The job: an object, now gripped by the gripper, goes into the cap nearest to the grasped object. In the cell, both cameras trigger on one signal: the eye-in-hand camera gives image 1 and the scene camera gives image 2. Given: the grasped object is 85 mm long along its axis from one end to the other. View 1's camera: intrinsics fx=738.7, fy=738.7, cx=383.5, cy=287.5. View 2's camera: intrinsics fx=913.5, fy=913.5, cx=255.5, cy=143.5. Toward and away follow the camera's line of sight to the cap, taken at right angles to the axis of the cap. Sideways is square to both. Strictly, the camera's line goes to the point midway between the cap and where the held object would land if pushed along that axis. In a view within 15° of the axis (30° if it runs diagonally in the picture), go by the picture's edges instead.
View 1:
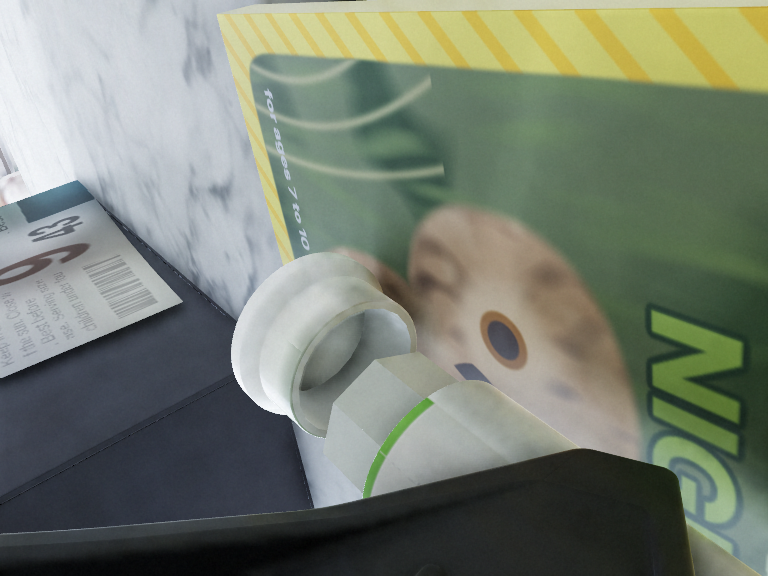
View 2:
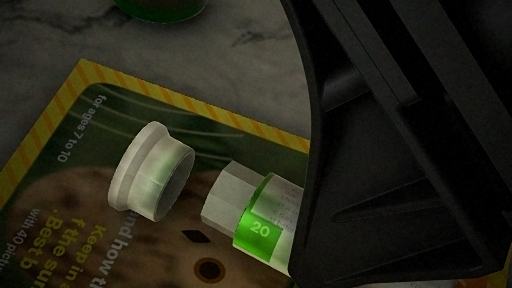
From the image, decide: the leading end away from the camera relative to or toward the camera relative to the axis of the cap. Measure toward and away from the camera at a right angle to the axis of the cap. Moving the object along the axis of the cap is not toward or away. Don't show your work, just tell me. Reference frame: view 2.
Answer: toward
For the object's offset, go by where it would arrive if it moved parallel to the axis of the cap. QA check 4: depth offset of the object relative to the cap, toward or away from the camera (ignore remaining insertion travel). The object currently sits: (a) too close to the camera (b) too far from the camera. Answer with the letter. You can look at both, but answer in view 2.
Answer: a
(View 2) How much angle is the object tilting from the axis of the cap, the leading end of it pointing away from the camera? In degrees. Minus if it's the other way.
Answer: +1
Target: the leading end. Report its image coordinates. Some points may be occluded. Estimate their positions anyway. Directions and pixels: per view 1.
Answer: (382, 414)
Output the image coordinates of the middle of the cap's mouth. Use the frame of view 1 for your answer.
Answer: (357, 371)
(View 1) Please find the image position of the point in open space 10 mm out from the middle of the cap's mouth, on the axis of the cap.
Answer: (391, 398)
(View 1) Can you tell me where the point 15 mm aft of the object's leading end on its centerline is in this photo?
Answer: (442, 466)
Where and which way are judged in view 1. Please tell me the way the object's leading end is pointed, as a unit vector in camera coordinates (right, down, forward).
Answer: [-0.60, -0.41, 0.69]
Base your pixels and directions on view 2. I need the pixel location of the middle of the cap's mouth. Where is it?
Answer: (174, 185)
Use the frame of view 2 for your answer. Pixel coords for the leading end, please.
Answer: (217, 190)
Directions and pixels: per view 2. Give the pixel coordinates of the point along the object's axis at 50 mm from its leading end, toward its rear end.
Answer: (346, 258)
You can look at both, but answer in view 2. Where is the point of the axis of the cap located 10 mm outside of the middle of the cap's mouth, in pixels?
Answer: (199, 198)
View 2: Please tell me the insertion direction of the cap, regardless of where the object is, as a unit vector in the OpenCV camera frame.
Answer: [-0.88, -0.46, 0.16]
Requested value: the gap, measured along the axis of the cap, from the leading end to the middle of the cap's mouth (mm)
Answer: 14.6 mm
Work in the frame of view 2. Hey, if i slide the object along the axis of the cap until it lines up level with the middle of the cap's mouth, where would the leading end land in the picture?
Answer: (180, 171)
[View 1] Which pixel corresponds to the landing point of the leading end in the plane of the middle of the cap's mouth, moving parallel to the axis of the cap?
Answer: (332, 372)
